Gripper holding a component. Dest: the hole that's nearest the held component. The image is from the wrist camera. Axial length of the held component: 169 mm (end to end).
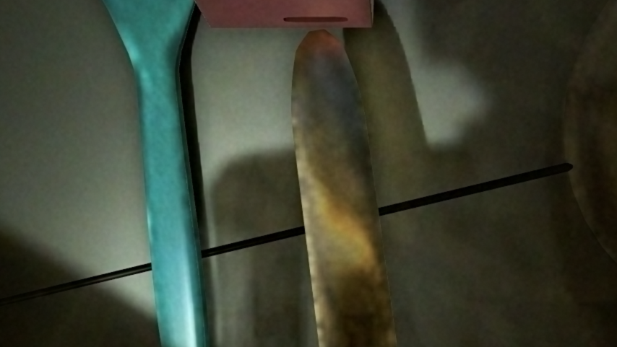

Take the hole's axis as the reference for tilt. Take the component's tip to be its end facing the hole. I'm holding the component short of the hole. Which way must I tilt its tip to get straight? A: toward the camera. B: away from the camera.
B
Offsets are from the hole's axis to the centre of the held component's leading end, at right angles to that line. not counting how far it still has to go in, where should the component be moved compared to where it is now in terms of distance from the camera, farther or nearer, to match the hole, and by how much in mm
nearer, 3.1 mm
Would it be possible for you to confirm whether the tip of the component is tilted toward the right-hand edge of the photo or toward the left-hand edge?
It is tilted toward the left-hand edge.
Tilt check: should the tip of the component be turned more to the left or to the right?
right
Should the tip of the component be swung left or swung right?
It should be swung right.
